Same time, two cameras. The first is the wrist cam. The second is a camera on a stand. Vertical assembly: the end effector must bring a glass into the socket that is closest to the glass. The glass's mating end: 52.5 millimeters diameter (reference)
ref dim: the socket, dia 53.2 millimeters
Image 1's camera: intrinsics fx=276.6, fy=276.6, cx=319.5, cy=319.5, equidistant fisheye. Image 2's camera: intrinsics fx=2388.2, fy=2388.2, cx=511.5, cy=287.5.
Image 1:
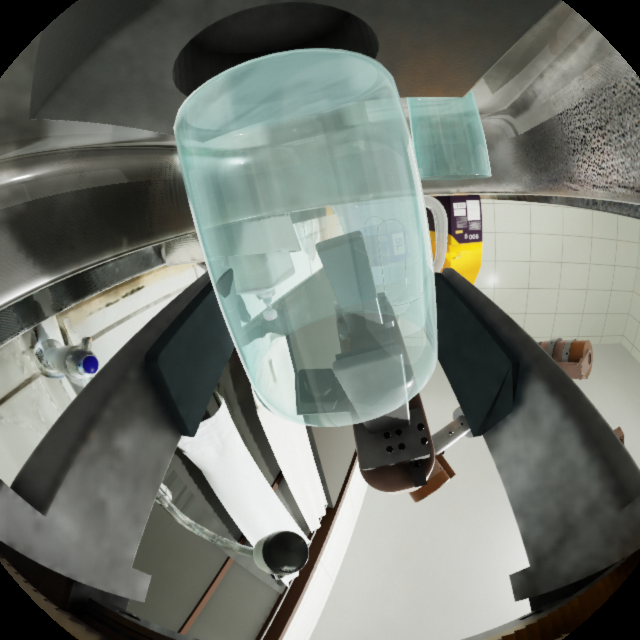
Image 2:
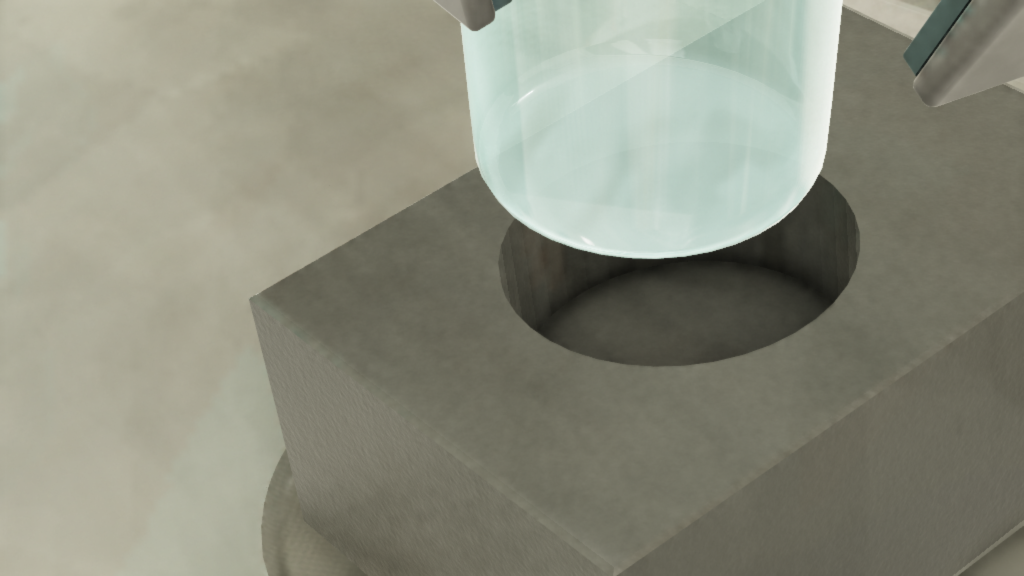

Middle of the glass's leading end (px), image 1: (281, 97)
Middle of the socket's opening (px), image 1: (276, 65)
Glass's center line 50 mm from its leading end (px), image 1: (327, 289)
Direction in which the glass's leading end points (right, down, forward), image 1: [-0.22, -0.87, -0.44]
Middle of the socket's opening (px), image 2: (677, 247)
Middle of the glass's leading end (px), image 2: (649, 154)
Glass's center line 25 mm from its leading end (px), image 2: (649, 11)
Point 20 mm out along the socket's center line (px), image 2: (666, 137)
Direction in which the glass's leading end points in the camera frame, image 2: [0.04, 0.76, 0.65]
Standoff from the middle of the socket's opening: 0.0134 m
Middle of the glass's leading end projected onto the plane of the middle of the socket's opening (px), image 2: (657, 226)
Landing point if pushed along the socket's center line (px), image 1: (274, 54)
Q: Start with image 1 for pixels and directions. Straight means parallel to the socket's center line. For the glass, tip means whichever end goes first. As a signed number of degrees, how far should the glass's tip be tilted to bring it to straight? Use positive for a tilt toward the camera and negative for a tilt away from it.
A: -4°
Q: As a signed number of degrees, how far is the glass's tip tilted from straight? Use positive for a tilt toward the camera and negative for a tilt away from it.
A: +4°
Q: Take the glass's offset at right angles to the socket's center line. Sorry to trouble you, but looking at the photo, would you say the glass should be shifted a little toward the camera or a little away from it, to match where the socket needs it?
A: away
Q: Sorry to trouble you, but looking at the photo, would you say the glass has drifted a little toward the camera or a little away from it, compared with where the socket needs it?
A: toward
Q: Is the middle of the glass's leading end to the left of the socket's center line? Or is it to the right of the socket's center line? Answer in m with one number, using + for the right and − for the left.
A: -0.0001
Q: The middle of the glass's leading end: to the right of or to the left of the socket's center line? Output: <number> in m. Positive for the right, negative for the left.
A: -0.0001
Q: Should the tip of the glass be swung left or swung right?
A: It should be swung right.
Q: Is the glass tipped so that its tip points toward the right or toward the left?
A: Its tip points toward the left.
